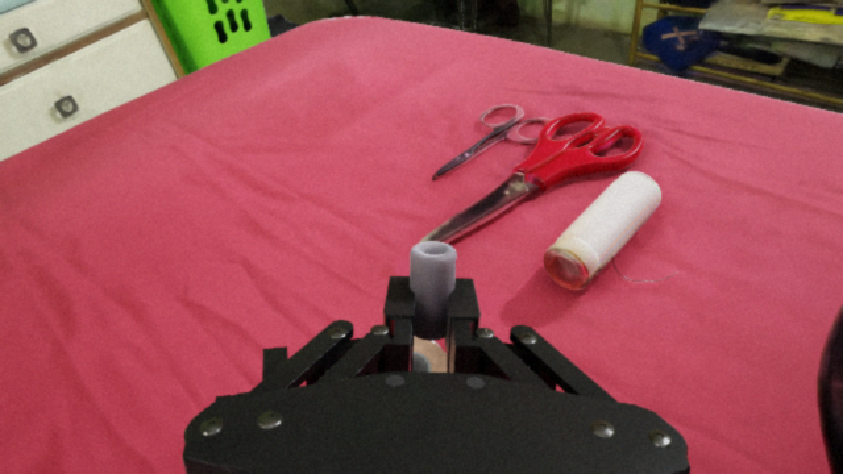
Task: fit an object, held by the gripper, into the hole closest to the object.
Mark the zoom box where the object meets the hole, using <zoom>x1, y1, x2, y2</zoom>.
<zoom>340, 220, 550, 430</zoom>
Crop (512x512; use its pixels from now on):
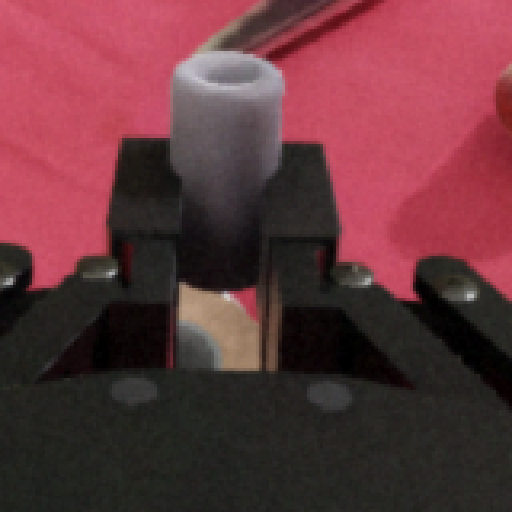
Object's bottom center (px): (220,267)
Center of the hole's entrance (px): (162,366)
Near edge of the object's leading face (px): (230,296)
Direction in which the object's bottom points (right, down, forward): [-0.03, 0.92, 0.38]
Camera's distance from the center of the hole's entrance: 18.3 cm
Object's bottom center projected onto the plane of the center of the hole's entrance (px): (238,363)

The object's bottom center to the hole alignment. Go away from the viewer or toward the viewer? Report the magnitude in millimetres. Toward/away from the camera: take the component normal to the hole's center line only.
2.1 mm away

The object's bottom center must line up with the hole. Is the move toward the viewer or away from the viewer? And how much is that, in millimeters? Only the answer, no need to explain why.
2.1 mm away

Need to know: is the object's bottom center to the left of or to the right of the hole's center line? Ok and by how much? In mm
9.3 mm right

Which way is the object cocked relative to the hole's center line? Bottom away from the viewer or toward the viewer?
Toward
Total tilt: 19 deg
